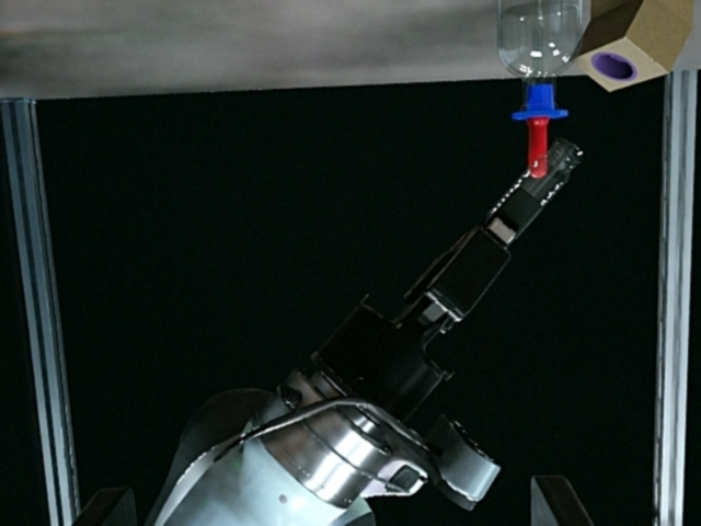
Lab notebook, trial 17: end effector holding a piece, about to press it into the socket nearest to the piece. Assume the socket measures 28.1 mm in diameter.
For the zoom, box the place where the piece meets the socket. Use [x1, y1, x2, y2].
[460, 20, 680, 240]
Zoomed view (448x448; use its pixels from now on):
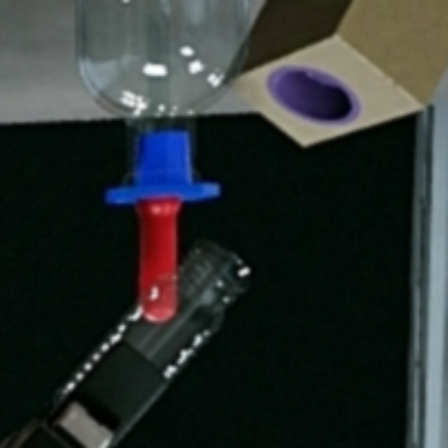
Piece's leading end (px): [223, 262]
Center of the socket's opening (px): [312, 96]
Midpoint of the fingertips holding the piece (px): [128, 366]
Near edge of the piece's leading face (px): [229, 250]
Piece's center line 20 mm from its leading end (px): [185, 305]
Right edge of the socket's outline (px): [350, 112]
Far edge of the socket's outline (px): [302, 114]
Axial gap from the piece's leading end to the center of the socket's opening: 73 mm
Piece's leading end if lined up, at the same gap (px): [219, 270]
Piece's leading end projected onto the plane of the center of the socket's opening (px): [318, 85]

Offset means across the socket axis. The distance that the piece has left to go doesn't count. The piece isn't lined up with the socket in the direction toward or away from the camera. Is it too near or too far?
Too near

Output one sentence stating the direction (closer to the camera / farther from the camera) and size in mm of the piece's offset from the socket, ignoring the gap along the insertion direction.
The piece is 8 mm closer to the camera.
